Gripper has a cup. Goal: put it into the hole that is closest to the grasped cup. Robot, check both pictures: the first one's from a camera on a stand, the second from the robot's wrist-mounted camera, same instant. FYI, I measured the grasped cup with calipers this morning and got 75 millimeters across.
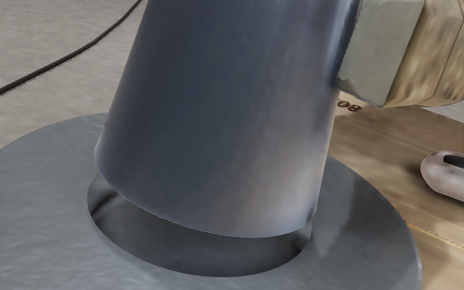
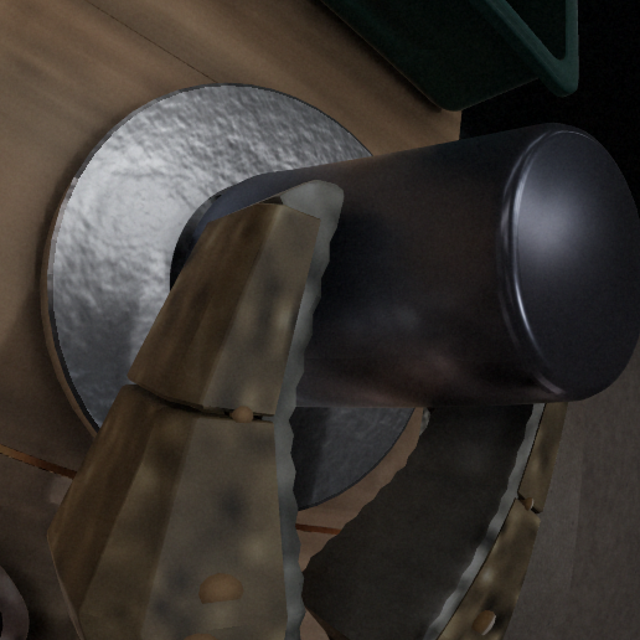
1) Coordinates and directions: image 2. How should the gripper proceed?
Tilt the cup's back end 4° up in the image and 5° away from the camera, pivoting on its leading end. Then slide it straight in.
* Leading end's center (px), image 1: [207, 173]
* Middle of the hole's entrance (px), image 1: [202, 201]
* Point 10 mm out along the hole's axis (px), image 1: [206, 176]
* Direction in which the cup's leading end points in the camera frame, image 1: [-0.26, 0.89, 0.36]
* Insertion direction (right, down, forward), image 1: [-0.17, 0.88, 0.44]
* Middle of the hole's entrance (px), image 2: [278, 291]
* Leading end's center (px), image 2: [295, 288]
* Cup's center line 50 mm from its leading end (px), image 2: [397, 280]
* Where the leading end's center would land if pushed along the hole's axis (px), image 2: [277, 292]
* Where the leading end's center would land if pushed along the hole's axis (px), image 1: [202, 200]
